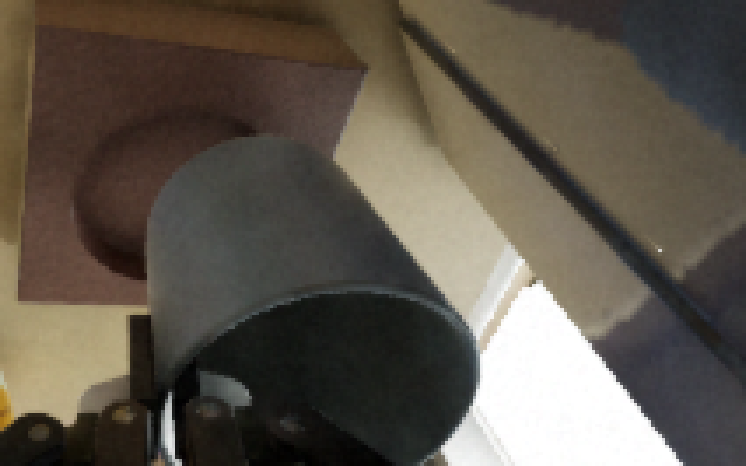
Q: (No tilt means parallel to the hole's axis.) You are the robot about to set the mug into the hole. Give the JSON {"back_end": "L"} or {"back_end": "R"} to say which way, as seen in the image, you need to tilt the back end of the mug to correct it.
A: {"back_end": "R"}
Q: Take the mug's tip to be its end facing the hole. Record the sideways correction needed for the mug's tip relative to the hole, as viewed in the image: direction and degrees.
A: Left, 2°
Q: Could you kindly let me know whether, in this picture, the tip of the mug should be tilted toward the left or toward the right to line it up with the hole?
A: The tip should be tilted toward the left.
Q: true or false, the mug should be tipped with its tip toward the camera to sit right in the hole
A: true
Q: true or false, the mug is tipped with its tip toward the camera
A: false
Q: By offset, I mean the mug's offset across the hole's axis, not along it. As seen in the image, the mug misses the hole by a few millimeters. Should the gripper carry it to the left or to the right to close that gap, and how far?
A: To the left, 23 mm
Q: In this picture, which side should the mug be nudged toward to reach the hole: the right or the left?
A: It should be nudged toward the left.
